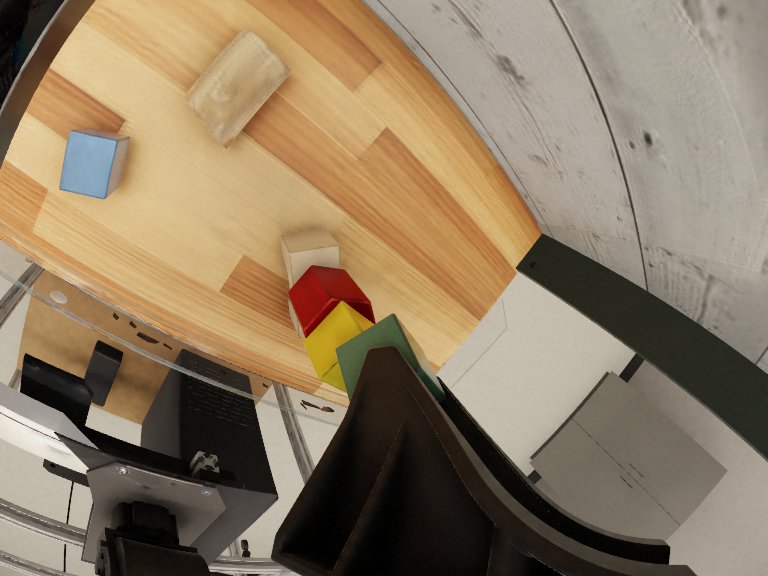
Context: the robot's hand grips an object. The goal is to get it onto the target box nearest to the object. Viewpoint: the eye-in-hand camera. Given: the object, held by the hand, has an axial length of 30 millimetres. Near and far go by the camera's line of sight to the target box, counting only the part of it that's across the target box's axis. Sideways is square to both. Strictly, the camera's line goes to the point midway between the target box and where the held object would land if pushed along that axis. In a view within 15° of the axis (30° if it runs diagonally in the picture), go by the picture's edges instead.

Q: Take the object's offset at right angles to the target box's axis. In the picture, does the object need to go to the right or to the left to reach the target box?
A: It needs to go to the left.
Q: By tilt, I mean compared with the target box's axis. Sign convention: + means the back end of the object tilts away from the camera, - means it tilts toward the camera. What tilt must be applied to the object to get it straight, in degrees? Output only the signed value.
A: -4
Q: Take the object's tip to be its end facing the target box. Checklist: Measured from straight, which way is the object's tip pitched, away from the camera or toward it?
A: The tip is pitched 4° toward the camera.
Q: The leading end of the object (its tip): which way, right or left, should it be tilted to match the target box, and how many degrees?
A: Left, 10°
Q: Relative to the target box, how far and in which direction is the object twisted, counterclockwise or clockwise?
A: It's twisted 9° clockwise.
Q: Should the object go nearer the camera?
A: No
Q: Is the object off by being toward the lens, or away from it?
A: Toward the lens, 10 mm.
